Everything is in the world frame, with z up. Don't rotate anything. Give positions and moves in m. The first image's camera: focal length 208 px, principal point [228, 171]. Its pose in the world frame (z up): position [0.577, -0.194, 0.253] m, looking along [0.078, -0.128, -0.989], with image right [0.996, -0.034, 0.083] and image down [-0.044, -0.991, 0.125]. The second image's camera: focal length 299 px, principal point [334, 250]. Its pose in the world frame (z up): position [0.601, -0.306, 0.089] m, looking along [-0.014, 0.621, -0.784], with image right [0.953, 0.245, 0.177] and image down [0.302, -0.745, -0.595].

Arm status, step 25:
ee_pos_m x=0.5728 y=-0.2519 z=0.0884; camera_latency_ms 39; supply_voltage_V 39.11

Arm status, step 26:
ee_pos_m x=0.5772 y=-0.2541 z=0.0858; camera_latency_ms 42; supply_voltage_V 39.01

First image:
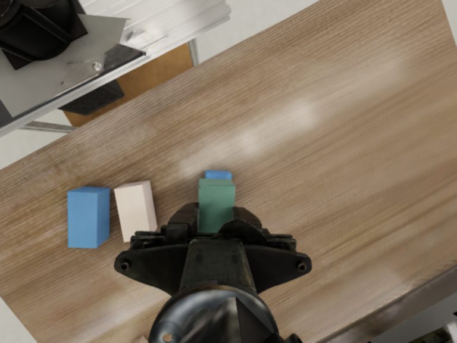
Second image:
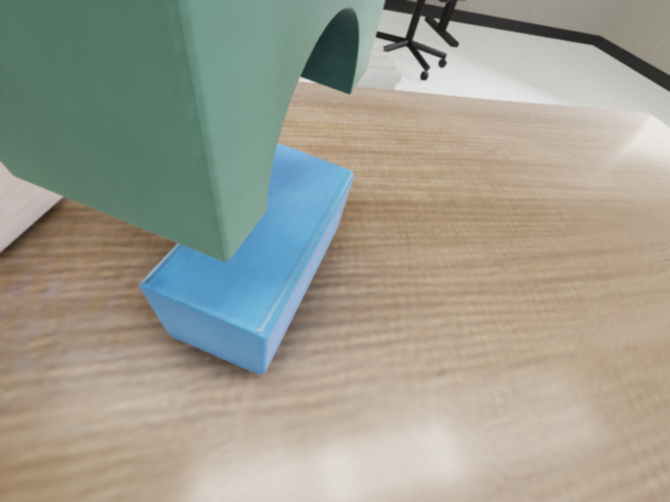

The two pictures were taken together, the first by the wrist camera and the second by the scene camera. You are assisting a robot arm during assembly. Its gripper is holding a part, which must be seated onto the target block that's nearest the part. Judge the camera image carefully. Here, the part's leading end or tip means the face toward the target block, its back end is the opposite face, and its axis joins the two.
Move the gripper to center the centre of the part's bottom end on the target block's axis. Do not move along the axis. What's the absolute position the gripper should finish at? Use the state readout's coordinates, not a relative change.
x=0.5814 y=-0.2524 z=0.0858
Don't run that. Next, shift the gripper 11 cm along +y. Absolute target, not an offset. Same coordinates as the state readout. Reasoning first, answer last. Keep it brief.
Now at x=0.5772 y=-0.2541 z=0.0858
Move by x=0.0000 y=0.1100 z=0.0000
x: 0.5772 + 0.0000 = 0.5772
y: -0.2541 + 0.1100 = -0.1441
z: 0.0858 + 0.0000 = 0.0858
Answer: x=0.5772 y=-0.1441 z=0.0858
